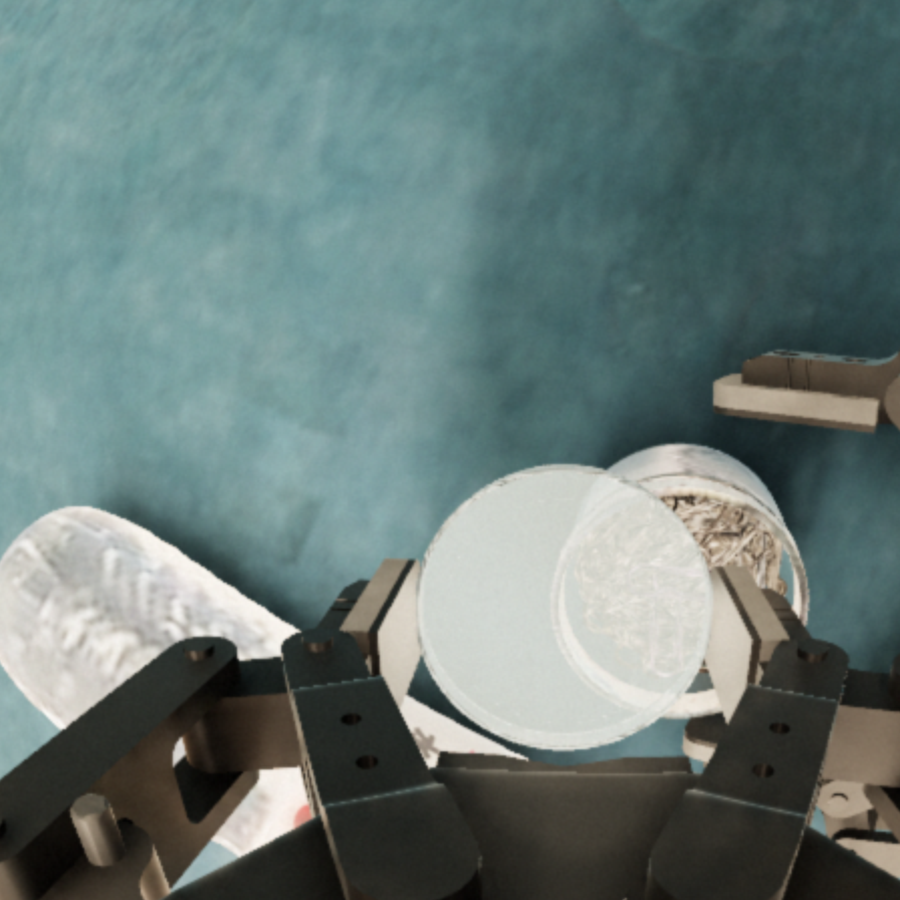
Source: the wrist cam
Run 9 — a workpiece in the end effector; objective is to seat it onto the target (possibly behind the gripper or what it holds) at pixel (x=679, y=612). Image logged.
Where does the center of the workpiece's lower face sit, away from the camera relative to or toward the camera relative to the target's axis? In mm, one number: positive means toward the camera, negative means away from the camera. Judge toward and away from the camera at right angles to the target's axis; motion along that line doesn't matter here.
1
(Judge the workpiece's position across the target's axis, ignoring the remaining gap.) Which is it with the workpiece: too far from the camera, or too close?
Too close to the camera, 1 mm.
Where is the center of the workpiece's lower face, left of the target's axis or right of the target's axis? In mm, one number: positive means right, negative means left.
-25
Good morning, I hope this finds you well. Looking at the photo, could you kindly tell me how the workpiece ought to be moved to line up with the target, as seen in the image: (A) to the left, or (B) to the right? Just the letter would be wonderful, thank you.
B
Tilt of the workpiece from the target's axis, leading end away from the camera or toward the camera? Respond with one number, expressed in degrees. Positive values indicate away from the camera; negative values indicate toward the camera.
8
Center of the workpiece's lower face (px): (564, 607)
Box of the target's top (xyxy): [550, 486, 808, 719]
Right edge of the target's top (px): (807, 625)
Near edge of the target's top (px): (699, 486)
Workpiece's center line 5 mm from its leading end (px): (563, 615)
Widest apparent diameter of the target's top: 258 px
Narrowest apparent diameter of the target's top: 232 px
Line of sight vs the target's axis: 26 degrees
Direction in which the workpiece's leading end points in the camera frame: [0.02, -0.12, 0.99]
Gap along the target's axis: 7 mm
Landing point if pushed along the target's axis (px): (567, 594)
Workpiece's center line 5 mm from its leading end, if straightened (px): (560, 618)
